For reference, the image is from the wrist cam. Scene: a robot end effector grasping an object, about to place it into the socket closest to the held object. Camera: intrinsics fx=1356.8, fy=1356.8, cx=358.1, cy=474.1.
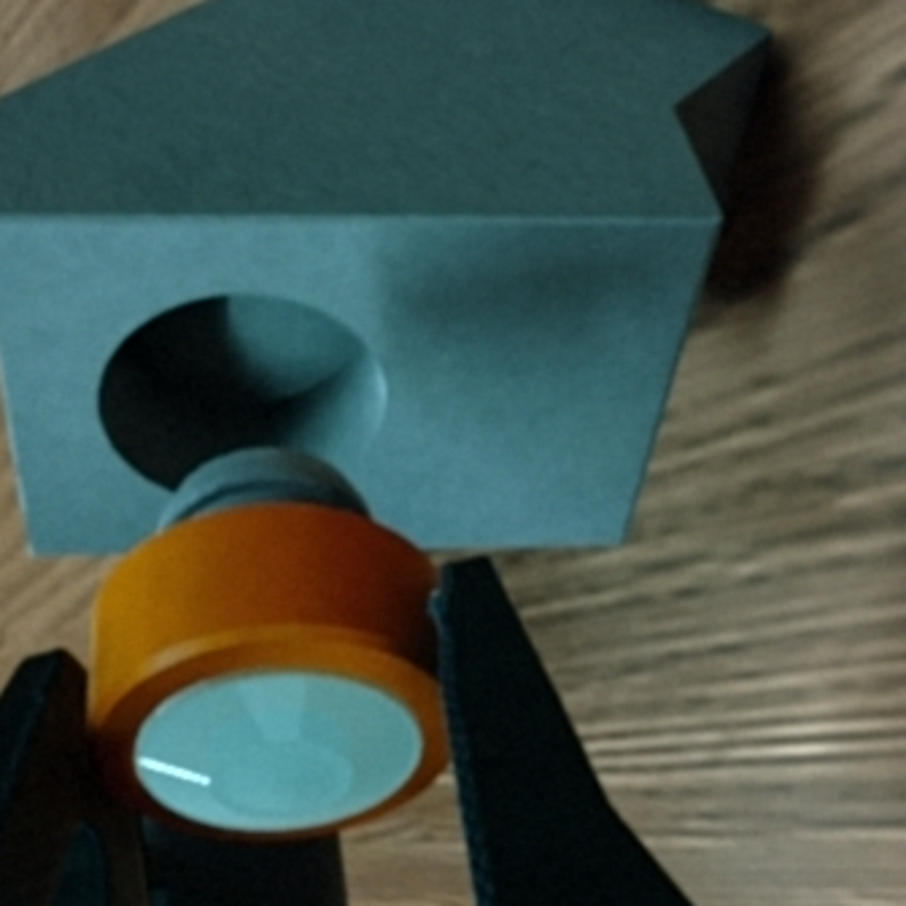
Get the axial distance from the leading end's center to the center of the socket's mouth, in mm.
26.1
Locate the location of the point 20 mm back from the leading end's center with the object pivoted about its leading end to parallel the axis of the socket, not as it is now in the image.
(273, 679)
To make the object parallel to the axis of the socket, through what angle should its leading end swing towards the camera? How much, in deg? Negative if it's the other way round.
0
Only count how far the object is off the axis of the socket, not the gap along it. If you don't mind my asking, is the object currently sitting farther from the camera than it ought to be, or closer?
closer
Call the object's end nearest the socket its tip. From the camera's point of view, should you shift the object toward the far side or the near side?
The far side
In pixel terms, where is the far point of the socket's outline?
(246, 504)
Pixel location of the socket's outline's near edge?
(237, 293)
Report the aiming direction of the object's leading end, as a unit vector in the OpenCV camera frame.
[-0.09, -0.72, 0.69]
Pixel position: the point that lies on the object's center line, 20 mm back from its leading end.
(275, 680)
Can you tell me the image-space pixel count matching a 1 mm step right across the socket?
8.6
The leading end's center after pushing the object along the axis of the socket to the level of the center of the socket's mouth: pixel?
(257, 338)
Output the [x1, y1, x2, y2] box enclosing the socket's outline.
[97, 293, 384, 505]
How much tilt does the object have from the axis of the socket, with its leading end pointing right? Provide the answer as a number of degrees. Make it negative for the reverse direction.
-1
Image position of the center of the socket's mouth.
(242, 407)
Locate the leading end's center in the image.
(265, 511)
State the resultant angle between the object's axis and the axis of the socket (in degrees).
1
